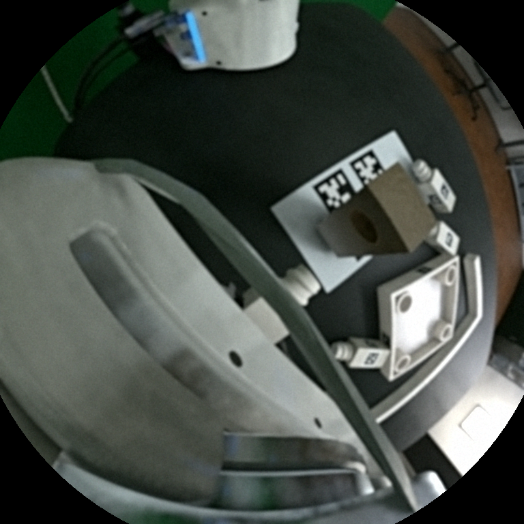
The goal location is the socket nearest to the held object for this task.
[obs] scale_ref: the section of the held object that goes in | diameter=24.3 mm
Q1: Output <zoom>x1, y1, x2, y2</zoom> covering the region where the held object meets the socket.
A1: <zoom>230, 150, 450, 370</zoom>
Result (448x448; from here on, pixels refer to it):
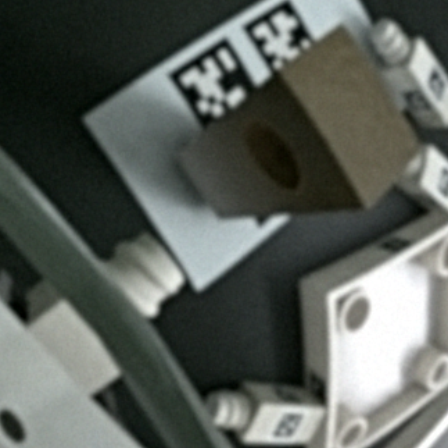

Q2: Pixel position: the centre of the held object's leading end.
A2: (164, 256)

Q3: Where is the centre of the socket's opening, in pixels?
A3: (271, 156)

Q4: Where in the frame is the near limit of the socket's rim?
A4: (286, 143)

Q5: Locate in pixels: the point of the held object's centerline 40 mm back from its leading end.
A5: (65, 334)

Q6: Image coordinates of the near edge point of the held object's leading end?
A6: (167, 254)

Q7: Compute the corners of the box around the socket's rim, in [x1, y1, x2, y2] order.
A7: [244, 121, 301, 190]

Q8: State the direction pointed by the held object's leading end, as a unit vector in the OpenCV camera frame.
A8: [0.78, -0.62, -0.01]

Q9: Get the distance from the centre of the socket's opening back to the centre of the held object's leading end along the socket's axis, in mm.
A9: 47.7 mm

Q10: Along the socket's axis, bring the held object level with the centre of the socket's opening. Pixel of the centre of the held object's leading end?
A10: (272, 172)

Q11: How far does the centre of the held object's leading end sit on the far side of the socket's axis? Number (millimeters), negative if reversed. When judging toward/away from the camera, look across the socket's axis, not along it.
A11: 7.0

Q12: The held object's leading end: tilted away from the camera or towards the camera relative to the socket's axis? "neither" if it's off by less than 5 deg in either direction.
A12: neither
